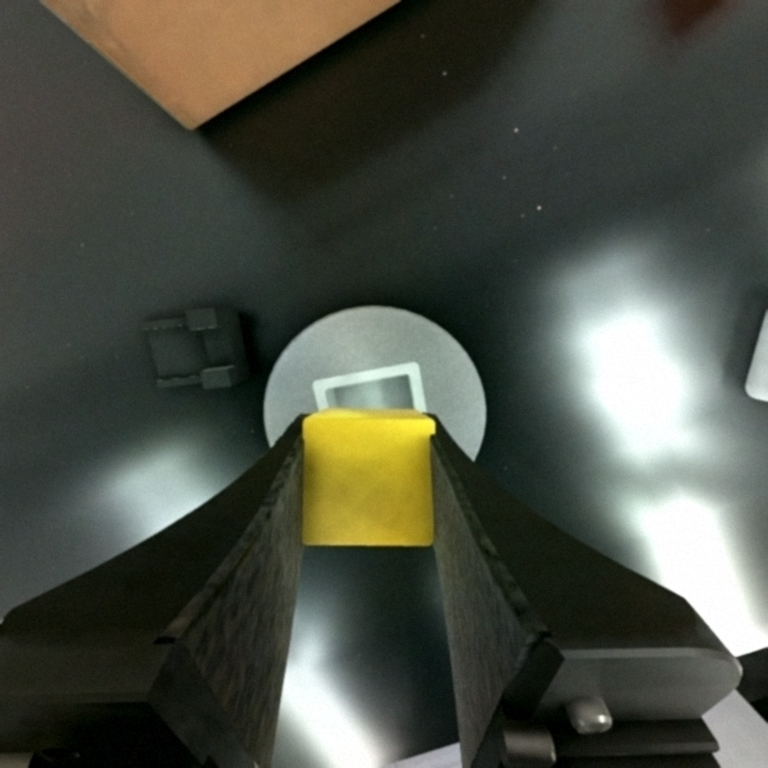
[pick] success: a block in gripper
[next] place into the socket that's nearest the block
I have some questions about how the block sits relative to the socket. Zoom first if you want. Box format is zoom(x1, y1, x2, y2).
zoom(250, 350, 470, 570)
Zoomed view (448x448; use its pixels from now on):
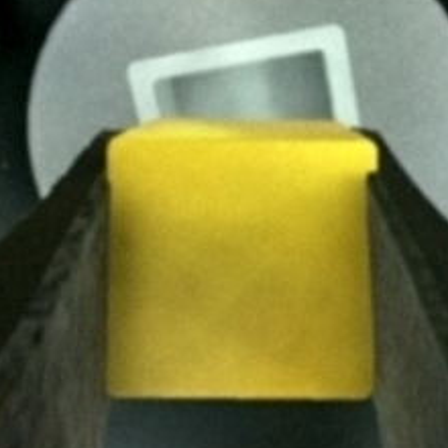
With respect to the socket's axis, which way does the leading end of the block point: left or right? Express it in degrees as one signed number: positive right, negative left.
0
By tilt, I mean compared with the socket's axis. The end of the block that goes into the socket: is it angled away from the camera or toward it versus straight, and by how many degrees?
Away from the camera, 12°
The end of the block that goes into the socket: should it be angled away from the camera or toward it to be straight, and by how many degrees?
Toward the camera, 12°
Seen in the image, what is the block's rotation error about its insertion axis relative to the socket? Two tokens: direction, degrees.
clockwise 12
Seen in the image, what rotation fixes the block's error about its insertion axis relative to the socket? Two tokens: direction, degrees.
anticlockwise 12
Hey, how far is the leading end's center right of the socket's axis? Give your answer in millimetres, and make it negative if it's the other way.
0.0
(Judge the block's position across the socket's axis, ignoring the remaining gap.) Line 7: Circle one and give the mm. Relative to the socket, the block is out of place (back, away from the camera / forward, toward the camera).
Back, away from the camera, 4.6 mm
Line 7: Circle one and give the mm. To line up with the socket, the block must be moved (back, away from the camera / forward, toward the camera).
Forward, toward the camera, 4.6 mm
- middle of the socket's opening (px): (253, 143)
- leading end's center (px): (246, 214)
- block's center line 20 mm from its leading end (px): (243, 245)
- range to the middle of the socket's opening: 14.0 cm
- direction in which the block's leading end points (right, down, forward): [-0.02, 0.00, 1.00]
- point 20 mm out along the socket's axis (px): (250, 178)
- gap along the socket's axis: 25.9 mm
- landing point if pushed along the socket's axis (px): (251, 163)
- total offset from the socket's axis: 4.6 mm
